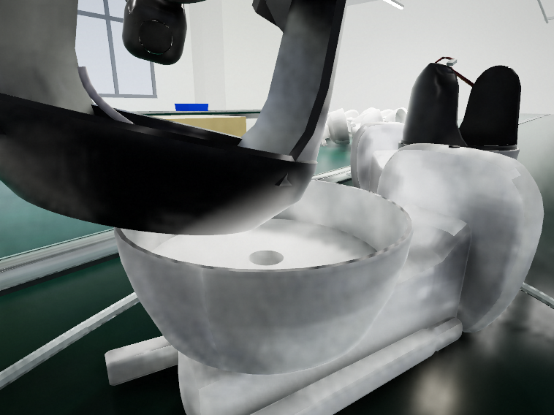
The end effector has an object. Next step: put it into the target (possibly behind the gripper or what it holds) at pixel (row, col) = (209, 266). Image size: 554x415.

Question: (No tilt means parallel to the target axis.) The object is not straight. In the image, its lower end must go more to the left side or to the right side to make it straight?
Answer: right
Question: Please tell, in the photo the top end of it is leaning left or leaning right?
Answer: right
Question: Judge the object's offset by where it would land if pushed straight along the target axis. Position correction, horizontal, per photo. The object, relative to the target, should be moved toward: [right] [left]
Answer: Right
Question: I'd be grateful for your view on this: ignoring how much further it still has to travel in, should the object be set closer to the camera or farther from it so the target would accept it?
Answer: farther
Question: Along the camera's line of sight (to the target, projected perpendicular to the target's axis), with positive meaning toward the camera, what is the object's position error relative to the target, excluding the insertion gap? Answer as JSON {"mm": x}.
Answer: {"mm": 7}
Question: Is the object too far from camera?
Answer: No
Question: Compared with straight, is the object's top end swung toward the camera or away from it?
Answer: The top end is swung away from the camera.
